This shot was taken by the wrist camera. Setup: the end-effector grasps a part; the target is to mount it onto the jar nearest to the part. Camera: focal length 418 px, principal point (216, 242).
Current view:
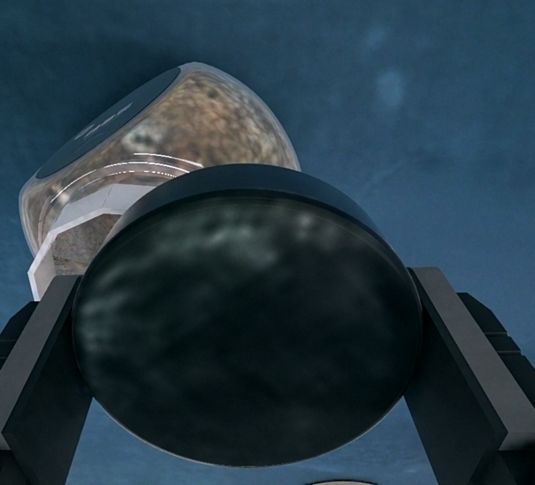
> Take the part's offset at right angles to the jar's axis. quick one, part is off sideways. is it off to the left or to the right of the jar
to the right
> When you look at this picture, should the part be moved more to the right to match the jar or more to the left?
left
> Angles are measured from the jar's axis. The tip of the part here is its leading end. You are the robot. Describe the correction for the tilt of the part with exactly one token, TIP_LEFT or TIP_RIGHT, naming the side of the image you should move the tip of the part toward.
TIP_LEFT
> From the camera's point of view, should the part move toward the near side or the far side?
Toward the far side.
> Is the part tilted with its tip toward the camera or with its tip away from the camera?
It's tilted 7° with its tip away from the camera.
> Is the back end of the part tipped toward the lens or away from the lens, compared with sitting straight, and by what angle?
Toward the lens, 7°
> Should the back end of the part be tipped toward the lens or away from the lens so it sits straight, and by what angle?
Away from the lens, 7°
